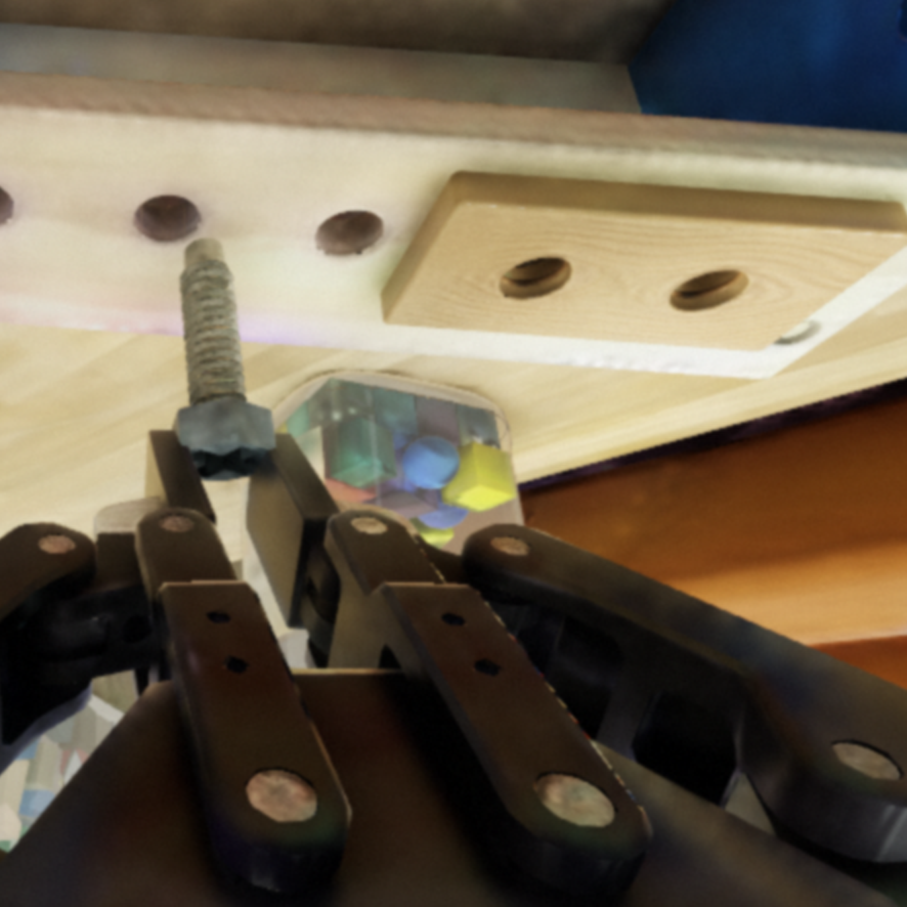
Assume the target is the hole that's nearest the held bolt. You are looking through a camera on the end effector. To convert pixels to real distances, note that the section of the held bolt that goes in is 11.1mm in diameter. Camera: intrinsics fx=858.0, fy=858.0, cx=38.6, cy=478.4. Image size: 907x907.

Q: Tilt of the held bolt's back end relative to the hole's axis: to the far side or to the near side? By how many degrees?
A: 3 degrees to the far side

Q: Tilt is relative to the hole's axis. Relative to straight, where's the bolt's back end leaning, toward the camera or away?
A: It's leaning away from the camera.

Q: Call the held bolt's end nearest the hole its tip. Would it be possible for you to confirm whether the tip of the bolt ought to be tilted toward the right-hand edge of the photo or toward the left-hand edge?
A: It ought to be tilted toward the right-hand edge.

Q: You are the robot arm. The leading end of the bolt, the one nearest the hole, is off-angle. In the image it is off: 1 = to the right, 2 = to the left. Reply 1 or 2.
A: 2

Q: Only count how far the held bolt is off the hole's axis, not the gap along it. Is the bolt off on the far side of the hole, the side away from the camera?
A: Yes
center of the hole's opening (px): (166, 219)
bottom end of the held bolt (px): (203, 248)
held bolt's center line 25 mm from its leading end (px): (212, 348)
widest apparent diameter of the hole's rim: 65 px
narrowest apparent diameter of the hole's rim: 46 px
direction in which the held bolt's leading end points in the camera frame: [0.00, -0.92, 0.40]
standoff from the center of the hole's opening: 6.8 mm
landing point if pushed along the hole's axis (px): (203, 224)
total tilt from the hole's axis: 5 degrees
